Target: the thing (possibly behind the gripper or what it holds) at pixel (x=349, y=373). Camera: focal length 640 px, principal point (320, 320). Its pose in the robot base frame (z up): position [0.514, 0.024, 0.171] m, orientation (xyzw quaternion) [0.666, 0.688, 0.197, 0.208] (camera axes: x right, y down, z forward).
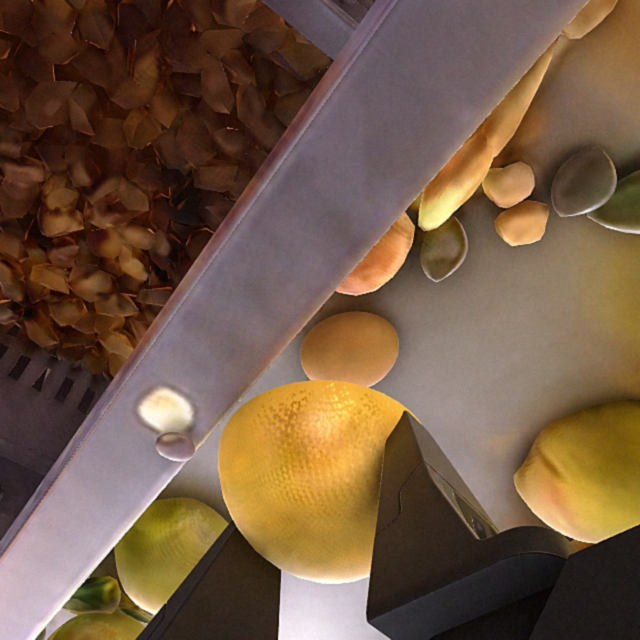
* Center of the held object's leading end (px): (323, 463)
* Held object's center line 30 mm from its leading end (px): (328, 563)
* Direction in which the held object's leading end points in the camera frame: [-0.03, -0.60, 0.80]
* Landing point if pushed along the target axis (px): (325, 382)
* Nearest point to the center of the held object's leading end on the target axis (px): (351, 453)
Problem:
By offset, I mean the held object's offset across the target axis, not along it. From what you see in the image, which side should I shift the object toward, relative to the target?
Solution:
The right
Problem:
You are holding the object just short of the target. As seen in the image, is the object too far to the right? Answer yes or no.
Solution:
No
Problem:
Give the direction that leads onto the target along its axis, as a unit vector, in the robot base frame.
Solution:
[0.00, 0.00, -1.00]
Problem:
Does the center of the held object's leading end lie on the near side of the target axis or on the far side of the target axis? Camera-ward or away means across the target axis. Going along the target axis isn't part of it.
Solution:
Far side
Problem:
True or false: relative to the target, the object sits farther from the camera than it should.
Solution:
True
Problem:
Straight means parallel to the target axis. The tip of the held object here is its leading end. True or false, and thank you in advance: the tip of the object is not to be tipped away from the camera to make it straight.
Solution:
False
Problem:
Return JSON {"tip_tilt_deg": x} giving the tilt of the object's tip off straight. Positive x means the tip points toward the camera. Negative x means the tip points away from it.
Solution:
{"tip_tilt_deg": 3}
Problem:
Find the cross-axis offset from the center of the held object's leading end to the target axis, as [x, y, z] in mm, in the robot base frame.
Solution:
[-3.9, 7.3, 0.0]
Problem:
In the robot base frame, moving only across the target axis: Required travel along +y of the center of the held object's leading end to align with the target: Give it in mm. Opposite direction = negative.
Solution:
7
